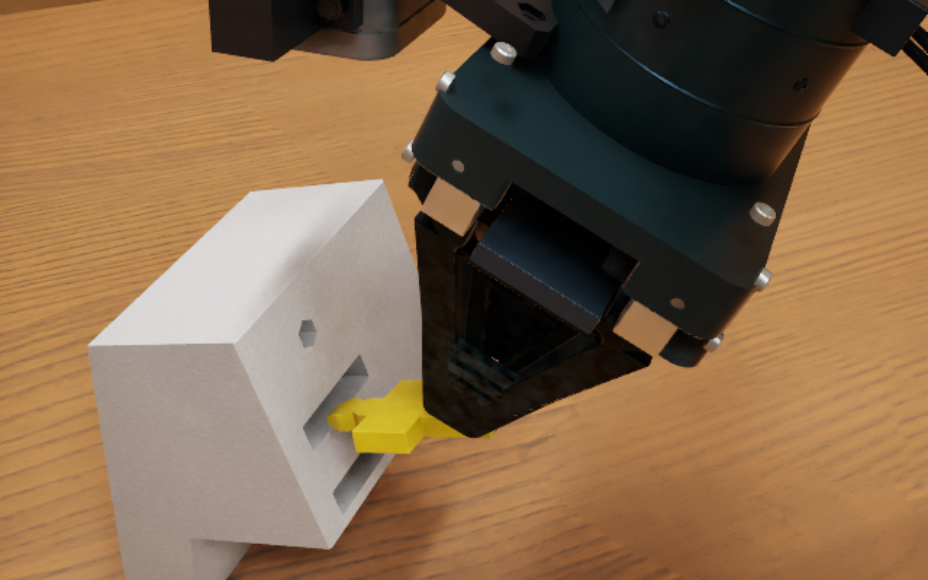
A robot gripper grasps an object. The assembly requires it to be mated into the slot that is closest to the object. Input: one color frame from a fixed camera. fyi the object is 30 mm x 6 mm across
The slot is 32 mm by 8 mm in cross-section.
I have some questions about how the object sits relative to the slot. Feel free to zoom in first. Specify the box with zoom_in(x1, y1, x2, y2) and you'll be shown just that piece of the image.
zoom_in(260, 340, 500, 580)
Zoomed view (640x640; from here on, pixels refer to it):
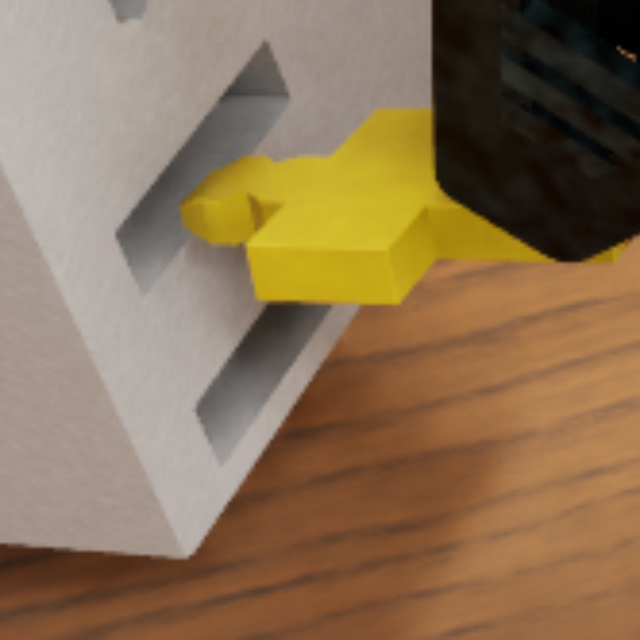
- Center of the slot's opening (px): (206, 164)
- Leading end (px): (197, 199)
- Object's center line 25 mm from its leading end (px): (428, 203)
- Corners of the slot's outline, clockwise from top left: (266, 38), (292, 100), (143, 298), (113, 233)
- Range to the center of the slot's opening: 33.7 cm
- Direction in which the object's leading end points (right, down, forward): [-0.92, 0.02, 0.40]
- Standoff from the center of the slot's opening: 0.31 cm
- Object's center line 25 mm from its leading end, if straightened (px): (414, 202)
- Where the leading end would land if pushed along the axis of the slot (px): (172, 198)
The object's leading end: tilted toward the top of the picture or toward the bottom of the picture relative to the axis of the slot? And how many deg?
0°
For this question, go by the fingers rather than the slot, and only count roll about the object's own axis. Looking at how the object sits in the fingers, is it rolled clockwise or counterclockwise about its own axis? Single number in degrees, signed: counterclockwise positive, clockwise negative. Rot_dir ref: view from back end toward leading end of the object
-7
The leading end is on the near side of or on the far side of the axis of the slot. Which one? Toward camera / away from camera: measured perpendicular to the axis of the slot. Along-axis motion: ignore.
Near side
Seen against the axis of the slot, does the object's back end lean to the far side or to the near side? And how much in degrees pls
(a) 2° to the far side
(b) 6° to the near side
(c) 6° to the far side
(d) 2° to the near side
c
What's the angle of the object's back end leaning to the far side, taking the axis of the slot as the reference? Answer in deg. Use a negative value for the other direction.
6
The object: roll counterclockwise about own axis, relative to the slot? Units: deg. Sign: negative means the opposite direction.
-12
